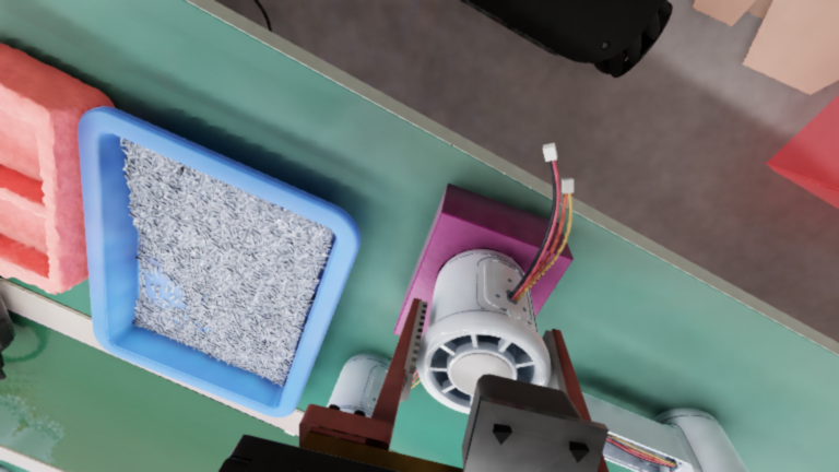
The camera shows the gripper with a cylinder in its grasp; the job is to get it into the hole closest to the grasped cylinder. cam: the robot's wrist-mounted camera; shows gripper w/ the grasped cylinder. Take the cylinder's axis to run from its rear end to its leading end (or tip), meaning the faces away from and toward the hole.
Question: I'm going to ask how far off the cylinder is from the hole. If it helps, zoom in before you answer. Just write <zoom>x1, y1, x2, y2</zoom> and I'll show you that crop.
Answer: <zoom>350, 210, 590, 450</zoom>
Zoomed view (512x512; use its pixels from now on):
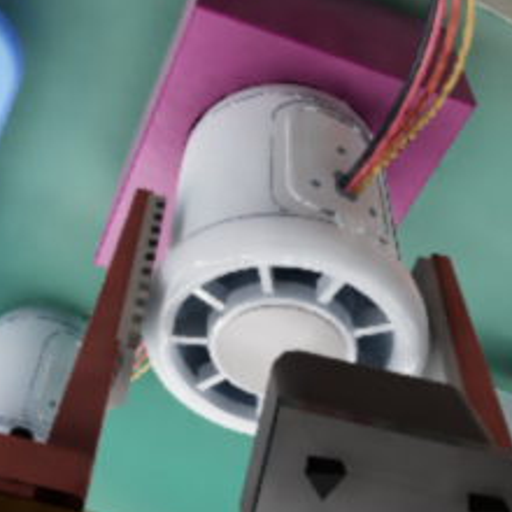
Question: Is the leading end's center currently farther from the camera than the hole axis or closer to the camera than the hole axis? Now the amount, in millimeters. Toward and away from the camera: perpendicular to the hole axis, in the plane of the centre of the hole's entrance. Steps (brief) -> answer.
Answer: Leading end at (280, 159), hole at (279, 165)
Gap along the axis ≈ 1.0 mm
Pushed straight in, it lands at (280, 157)
Its miss has a component of 8.5 px closer to the camera
Scale that way ≈ 3.07 px/mm
Offset = 8.5 / 3.07 = 2.8 mm
=> 2.8 mm closer
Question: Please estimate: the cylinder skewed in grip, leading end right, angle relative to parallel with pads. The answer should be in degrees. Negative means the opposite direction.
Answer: 0
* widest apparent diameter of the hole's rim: 197 px
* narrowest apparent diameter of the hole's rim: 160 px
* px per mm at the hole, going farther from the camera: 3.1
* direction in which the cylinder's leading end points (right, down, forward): [0.14, -0.48, 0.87]
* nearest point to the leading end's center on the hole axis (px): (279, 167)
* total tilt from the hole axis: 0°
